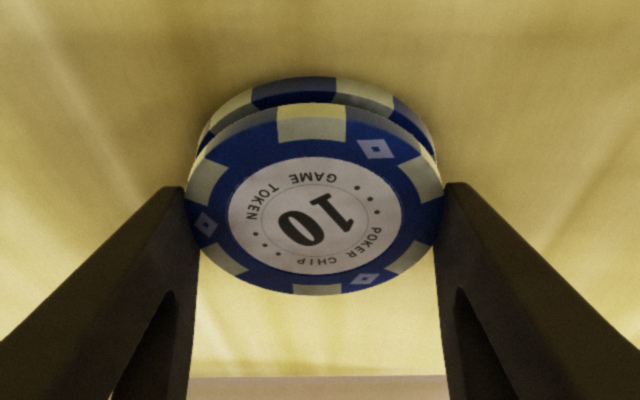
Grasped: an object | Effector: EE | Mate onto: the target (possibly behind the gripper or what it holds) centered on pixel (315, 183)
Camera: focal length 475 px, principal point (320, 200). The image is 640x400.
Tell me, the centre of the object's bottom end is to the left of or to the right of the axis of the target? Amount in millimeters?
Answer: left, 0.1 mm
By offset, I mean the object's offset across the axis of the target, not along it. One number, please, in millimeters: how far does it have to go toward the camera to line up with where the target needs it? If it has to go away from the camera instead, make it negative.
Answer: -0.7 mm
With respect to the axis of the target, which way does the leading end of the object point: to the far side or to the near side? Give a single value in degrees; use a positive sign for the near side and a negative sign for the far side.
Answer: -8
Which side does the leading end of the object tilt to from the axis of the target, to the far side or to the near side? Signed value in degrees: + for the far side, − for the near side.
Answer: 8
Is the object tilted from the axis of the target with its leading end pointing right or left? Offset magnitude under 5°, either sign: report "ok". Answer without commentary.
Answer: ok
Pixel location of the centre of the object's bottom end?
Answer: (315, 208)
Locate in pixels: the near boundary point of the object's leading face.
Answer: (316, 101)
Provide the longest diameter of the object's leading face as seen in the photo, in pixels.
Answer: 254 px
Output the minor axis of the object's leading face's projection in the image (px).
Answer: 179 px
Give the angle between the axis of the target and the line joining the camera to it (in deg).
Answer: 51°
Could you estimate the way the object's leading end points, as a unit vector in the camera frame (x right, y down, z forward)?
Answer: [0.00, -0.71, 0.71]
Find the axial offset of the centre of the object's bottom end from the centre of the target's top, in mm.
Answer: 5.6 mm
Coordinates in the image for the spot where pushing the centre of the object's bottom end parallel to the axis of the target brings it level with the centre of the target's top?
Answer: (315, 181)
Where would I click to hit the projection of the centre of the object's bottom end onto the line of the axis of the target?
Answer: (315, 211)
